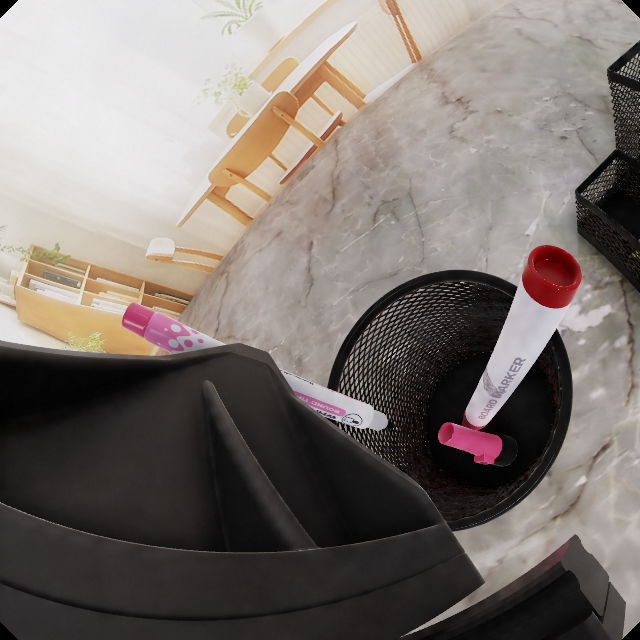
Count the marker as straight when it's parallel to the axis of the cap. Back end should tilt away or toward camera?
away
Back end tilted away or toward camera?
toward
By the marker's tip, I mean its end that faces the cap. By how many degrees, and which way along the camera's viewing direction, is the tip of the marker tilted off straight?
8° away from the camera
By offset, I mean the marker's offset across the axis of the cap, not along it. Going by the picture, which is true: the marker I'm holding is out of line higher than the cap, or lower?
lower
